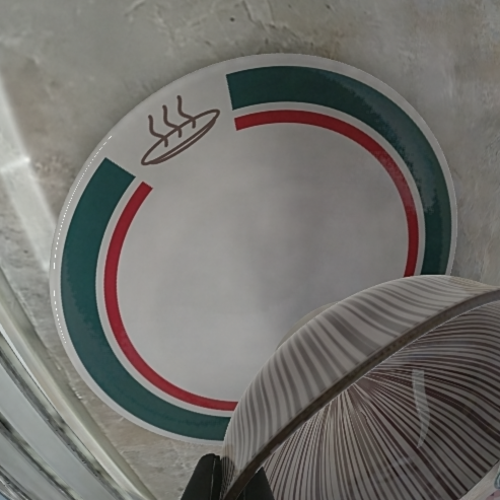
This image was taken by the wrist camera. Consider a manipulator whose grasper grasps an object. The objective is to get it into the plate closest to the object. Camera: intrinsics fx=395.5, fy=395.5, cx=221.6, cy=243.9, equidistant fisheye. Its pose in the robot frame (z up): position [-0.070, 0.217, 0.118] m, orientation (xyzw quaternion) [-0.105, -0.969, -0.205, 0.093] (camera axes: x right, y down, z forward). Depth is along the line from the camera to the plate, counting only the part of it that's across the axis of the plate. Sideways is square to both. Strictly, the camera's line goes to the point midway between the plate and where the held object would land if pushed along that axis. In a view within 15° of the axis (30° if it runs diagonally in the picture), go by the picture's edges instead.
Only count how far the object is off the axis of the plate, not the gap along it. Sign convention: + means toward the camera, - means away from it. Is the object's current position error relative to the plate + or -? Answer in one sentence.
The error is -.
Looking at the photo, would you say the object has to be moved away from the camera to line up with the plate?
No
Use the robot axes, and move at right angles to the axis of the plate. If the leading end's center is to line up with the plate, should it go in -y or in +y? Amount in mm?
15.9 mm -y
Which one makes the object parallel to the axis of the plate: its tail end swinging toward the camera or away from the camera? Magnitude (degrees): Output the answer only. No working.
0°
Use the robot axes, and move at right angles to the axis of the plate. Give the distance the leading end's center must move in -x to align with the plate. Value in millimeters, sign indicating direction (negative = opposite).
-6.8
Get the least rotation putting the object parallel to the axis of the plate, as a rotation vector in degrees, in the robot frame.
[-1, 1, 0]
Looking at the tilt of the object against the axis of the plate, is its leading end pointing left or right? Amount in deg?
1° left
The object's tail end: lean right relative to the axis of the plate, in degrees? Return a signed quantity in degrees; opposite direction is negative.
+1
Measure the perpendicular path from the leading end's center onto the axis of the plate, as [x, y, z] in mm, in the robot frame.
[6.8, -15.9, 0.0]
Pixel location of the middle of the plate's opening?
(287, 295)
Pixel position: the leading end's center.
(329, 355)
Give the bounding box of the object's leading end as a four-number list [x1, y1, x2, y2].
[268, 298, 383, 404]
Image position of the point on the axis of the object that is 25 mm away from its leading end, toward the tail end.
(362, 399)
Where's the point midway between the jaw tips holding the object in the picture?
(228, 472)
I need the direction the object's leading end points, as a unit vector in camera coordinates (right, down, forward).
[-0.23, -0.36, 0.90]
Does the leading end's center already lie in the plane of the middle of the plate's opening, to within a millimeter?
No
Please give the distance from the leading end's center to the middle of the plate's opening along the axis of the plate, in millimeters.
22.7
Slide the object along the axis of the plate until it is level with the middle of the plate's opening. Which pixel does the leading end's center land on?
(305, 323)
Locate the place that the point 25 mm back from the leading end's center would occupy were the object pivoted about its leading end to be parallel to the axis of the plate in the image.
(361, 400)
